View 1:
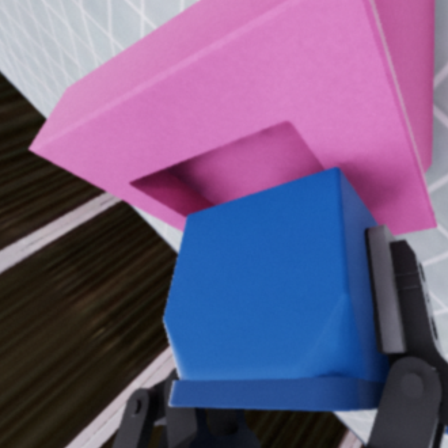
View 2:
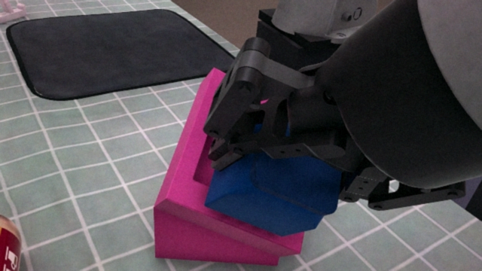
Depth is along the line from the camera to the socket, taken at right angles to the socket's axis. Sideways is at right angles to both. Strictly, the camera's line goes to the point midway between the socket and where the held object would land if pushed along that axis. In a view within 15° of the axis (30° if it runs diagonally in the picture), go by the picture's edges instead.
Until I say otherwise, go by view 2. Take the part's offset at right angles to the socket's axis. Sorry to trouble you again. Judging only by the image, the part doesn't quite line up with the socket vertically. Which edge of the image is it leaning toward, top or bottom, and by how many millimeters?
Bottom, 17.8 mm
